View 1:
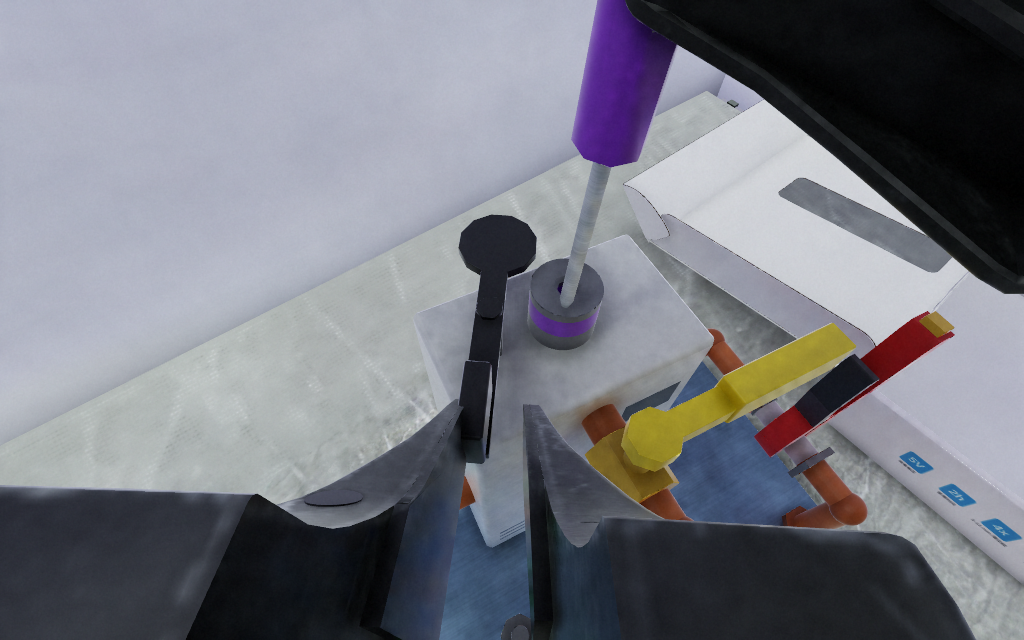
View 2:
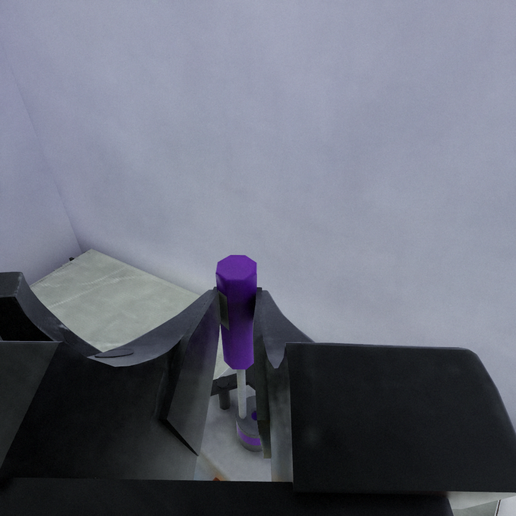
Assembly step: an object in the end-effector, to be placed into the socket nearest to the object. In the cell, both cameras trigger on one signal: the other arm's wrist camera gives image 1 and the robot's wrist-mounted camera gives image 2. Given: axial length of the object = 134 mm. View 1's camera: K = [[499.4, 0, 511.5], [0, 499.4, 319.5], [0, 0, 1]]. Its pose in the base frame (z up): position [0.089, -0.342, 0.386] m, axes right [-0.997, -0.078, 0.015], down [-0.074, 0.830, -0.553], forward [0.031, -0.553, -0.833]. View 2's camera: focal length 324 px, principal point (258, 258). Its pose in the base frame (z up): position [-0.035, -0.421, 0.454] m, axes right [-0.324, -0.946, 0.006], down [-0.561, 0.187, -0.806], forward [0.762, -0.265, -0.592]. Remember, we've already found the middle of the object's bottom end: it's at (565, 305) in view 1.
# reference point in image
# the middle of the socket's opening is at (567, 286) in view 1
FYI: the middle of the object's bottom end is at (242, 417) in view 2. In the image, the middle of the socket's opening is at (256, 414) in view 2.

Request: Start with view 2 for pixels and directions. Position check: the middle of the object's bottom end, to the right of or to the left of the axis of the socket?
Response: Left
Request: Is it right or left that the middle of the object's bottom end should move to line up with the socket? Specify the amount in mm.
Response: Right, 9 mm
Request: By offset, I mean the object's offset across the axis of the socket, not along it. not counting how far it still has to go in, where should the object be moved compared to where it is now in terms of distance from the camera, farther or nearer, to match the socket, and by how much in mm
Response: farther, 2 mm
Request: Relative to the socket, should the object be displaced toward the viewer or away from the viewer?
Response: Away from the viewer
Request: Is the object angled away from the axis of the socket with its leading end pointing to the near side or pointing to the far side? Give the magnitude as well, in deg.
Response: Far side, 3 degrees
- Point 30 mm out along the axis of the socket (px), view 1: (576, 230)
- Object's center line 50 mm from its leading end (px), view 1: (591, 204)
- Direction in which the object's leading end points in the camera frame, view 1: [-0.06, 0.54, 0.84]
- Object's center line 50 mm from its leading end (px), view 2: (241, 376)
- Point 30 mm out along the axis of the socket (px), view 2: (256, 389)
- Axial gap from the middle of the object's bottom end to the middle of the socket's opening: 1 mm
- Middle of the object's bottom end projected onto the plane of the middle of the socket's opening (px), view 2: (242, 417)
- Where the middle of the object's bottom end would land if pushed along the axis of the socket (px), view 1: (564, 306)
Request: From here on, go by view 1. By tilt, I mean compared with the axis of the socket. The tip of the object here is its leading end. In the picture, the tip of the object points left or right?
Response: left
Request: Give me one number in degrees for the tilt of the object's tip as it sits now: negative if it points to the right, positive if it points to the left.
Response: +3°
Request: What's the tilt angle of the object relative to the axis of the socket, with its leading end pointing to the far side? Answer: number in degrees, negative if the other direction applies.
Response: 0
